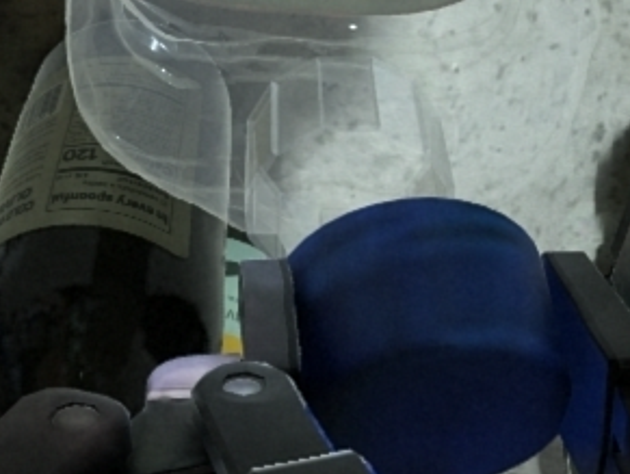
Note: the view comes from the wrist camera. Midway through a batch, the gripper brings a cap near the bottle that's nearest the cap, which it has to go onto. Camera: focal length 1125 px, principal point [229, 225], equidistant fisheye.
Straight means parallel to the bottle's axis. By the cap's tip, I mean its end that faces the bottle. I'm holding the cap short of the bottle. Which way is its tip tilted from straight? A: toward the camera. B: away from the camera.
A

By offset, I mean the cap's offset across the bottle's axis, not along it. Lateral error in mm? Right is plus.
8 mm

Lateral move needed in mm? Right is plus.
-8 mm
